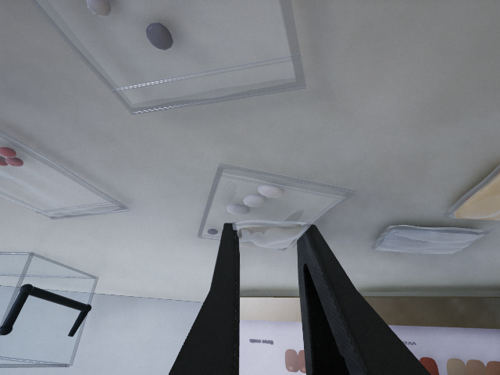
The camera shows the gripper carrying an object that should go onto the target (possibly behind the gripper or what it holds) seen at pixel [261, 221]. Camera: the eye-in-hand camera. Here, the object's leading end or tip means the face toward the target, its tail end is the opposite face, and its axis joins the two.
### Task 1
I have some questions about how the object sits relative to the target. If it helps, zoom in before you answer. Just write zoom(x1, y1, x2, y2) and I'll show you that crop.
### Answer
zoom(120, 50, 400, 330)
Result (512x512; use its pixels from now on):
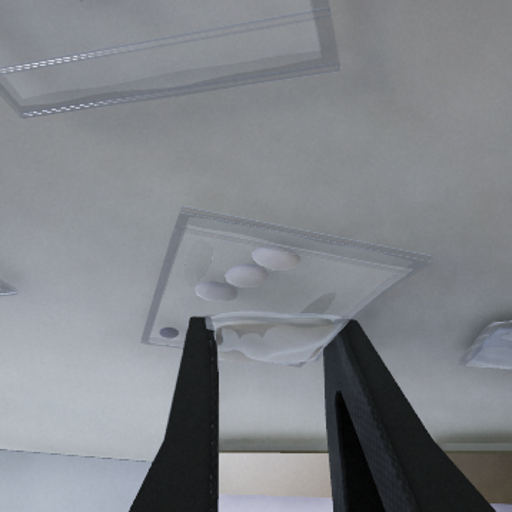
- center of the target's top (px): [257, 313]
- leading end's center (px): [270, 329]
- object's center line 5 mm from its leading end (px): [271, 350]
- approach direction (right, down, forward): [0.08, -0.88, 0.47]
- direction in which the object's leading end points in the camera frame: [0.00, -0.93, 0.36]
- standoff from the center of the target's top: 3.8 mm
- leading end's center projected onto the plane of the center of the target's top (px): [271, 313]
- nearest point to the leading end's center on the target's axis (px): [256, 328]
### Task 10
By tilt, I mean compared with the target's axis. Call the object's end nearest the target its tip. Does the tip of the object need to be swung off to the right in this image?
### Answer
Yes.
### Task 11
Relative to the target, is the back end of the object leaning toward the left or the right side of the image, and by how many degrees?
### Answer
Toward the right side, 4.5 degrees
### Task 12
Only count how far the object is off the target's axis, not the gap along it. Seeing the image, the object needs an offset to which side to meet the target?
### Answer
The left
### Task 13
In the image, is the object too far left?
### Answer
No
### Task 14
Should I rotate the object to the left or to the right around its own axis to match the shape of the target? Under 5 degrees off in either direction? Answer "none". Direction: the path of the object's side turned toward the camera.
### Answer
right
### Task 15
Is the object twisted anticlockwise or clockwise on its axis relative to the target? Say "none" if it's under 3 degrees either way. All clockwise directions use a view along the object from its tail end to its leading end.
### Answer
anticlockwise
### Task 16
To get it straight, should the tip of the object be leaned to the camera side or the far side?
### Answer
Lean it 7.3° to the far side.
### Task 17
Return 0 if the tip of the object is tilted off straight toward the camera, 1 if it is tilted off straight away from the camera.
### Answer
0
